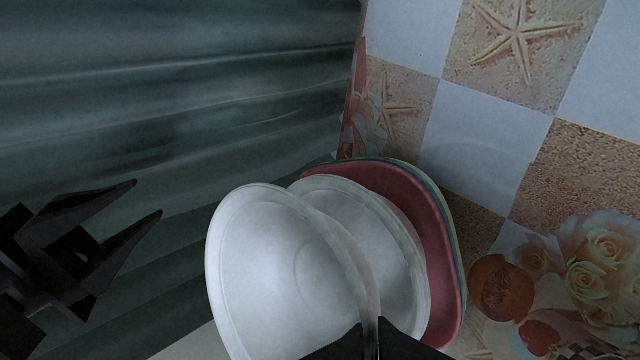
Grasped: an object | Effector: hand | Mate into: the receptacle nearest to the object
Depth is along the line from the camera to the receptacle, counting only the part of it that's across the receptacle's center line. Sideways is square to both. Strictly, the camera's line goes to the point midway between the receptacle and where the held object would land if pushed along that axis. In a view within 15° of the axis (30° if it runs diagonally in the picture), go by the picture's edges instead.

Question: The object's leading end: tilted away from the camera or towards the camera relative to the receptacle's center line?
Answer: Away

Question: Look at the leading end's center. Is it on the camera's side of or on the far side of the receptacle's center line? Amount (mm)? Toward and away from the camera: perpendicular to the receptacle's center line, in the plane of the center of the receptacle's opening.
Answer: 18.5 mm to the camera's side

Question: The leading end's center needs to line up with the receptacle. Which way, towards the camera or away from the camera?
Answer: Away

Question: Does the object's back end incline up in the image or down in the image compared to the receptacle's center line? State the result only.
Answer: Up

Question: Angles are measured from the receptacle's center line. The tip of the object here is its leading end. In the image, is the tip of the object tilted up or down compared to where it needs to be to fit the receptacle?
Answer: down

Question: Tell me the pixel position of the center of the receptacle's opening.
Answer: [335, 271]

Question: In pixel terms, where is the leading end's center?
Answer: [325, 281]

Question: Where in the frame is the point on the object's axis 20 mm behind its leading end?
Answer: [302, 293]

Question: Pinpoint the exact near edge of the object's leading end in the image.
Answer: [365, 256]

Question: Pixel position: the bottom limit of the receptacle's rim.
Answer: [389, 353]

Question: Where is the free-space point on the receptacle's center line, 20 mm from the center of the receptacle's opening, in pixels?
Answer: [315, 284]

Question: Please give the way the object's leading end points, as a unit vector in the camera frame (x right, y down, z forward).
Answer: [0.69, -0.15, 0.71]

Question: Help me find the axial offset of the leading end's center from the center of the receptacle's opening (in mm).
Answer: 25.1

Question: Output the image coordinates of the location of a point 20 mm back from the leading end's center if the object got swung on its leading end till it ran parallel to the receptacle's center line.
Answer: [303, 297]

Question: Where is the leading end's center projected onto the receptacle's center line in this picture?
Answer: [310, 288]

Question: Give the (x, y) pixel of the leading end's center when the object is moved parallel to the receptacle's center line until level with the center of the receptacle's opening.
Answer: [351, 264]
